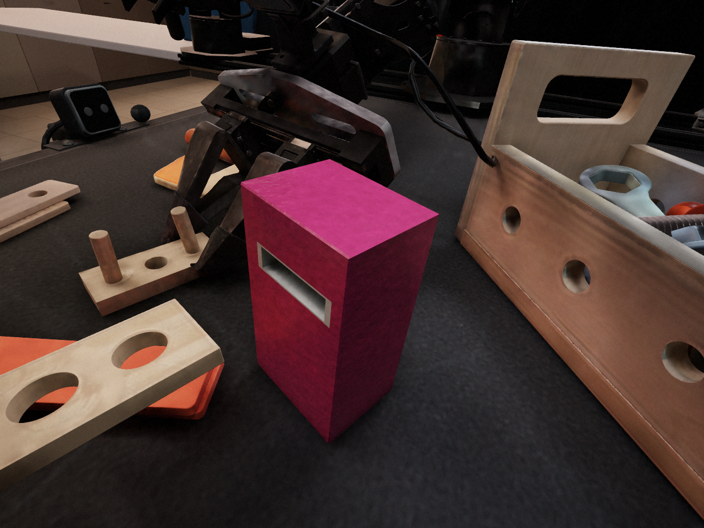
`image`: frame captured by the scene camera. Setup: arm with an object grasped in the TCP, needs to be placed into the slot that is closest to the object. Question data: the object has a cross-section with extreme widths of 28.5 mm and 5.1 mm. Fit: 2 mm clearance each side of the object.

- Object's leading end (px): (198, 327)
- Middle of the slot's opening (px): (290, 282)
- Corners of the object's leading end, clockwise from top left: (175, 297), (220, 347), (224, 362), (180, 311)
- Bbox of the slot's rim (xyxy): [261, 246, 325, 321]
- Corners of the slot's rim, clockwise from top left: (261, 246), (325, 299), (324, 321), (262, 268)
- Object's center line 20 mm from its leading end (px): (118, 367)
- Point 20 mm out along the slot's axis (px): (232, 310)
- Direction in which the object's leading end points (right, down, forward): [0.73, -0.39, 0.56]
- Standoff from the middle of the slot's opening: 29.3 mm
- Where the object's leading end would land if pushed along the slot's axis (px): (286, 284)
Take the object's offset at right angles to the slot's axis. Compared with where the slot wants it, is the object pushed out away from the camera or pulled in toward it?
Pushed out
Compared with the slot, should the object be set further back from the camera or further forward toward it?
Further forward
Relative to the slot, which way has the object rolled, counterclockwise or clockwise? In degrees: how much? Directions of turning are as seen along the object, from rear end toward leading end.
8 degrees counterclockwise
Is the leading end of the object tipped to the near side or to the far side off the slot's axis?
Near side
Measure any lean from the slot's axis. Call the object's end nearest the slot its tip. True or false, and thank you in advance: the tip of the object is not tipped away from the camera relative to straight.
True
